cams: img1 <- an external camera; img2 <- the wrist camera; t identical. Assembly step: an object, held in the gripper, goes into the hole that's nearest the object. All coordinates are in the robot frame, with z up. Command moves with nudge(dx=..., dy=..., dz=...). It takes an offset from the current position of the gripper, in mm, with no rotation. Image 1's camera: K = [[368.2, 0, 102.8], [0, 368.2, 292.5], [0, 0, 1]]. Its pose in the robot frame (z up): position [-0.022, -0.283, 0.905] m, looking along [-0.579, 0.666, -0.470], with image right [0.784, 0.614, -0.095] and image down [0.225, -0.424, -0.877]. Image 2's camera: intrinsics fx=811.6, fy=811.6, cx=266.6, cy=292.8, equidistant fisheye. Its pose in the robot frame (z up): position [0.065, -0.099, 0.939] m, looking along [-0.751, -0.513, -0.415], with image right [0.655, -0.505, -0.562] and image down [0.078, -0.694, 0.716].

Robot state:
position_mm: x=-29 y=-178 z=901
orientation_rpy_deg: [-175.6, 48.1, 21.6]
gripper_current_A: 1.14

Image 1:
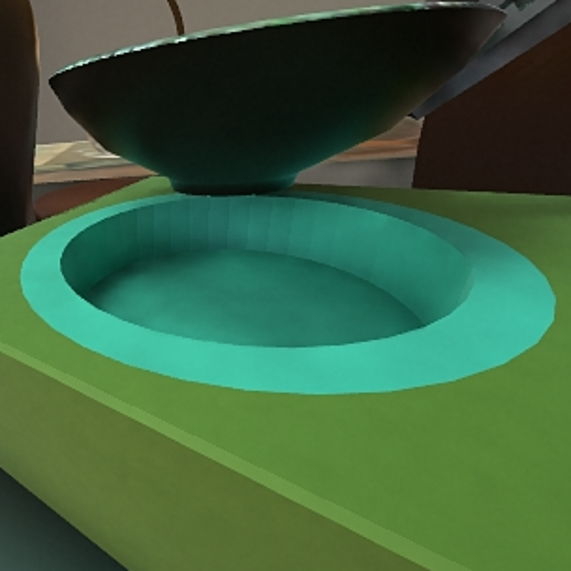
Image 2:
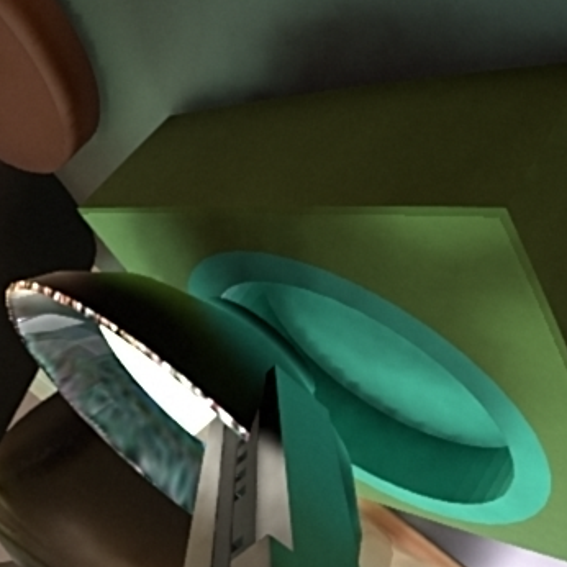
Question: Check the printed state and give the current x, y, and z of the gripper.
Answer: x=-29 y=-178 z=901

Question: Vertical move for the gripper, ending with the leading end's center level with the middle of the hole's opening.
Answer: nudge(dx=0, dy=0, dz=-6)

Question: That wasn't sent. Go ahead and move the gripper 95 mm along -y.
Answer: nudge(dx=0, dy=-95, dz=0)
